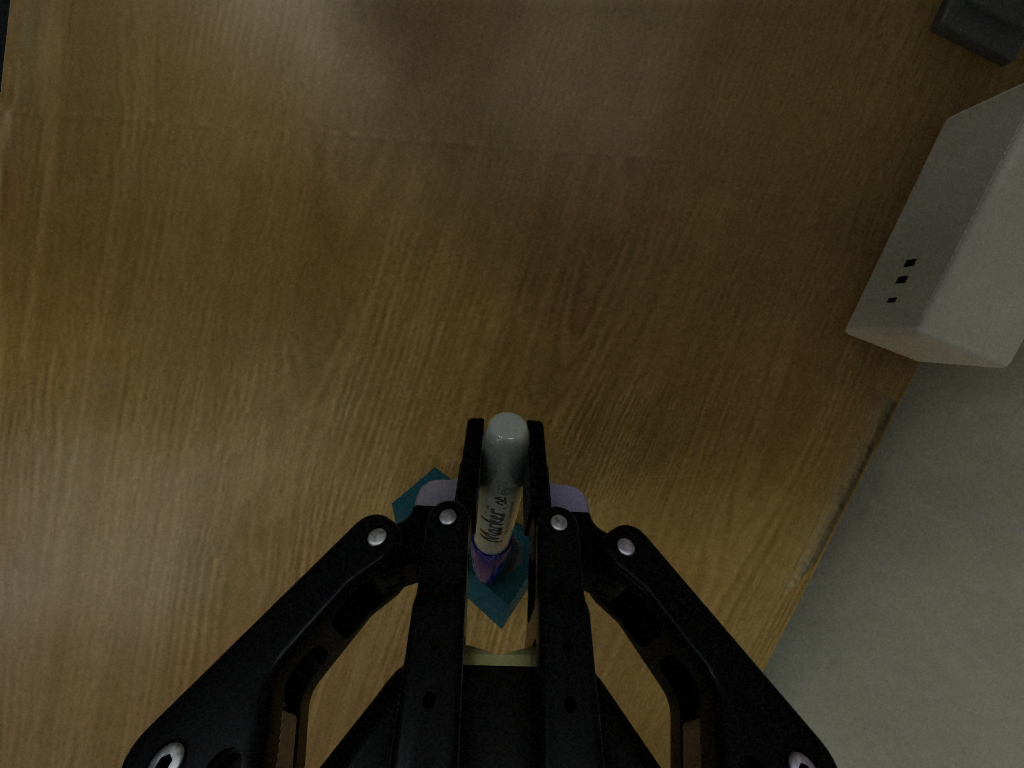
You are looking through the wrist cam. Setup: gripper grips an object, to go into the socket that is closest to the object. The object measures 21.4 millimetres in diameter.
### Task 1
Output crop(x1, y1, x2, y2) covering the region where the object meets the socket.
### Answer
crop(420, 460, 610, 650)
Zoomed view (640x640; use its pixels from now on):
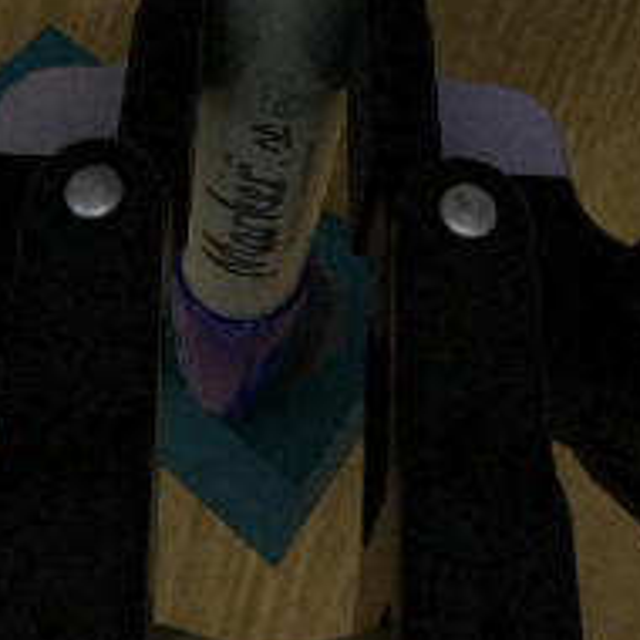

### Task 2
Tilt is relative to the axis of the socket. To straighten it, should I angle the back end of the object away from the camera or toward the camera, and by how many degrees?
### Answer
Away from the camera, 2 degrees

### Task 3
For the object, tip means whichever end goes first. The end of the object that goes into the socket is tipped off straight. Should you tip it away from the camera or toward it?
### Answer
toward

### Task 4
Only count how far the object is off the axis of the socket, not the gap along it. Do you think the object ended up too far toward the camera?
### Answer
Yes

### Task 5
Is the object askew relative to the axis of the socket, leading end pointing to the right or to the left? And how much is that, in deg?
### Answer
0°

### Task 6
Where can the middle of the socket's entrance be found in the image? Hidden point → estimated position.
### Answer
[267, 306]

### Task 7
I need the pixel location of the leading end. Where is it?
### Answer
[226, 369]

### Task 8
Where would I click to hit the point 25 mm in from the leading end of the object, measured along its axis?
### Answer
[235, 309]

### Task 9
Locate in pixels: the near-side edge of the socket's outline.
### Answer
[256, 376]

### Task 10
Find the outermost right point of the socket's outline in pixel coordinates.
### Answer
[333, 318]

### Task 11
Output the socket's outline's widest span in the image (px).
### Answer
137

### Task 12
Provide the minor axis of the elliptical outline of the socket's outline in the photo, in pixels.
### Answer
132

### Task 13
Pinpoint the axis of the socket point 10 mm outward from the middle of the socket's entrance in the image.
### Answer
[271, 281]

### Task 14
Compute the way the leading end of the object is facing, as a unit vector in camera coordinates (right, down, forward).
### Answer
[-0.10, 0.75, 0.65]

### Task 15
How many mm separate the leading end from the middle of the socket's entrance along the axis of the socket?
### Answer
3 mm

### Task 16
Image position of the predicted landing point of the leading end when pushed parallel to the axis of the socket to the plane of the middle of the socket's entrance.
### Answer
[225, 376]
